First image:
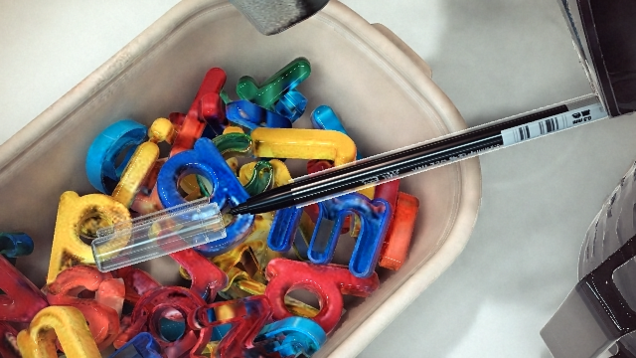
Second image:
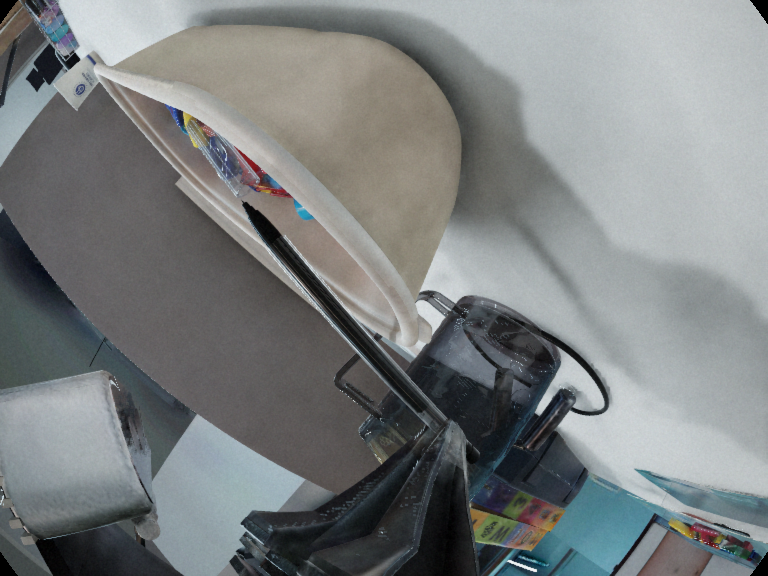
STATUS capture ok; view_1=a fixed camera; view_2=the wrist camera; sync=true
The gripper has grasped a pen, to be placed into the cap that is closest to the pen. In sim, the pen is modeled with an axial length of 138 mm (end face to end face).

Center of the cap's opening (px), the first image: (221, 219)
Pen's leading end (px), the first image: (224, 214)
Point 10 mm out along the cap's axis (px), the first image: (255, 209)
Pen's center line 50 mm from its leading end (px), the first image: (396, 164)
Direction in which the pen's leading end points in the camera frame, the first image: [-0.96, 0.28, -0.03]
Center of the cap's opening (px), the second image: (248, 188)
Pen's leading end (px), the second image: (241, 199)
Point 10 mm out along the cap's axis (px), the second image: (265, 209)
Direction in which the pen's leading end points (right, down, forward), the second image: [-0.63, -0.75, -0.17]
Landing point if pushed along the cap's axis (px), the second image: (238, 196)
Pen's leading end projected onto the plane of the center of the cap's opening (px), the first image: (218, 215)
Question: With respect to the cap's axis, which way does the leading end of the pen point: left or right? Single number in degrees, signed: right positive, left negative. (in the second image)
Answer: -1
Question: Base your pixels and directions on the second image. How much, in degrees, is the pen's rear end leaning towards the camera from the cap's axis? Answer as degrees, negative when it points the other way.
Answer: 0
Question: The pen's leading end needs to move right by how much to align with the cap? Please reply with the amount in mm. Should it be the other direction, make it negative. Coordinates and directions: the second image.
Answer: 4.4
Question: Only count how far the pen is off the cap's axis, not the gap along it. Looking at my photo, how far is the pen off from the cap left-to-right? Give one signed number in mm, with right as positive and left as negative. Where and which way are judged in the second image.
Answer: -4.4 mm
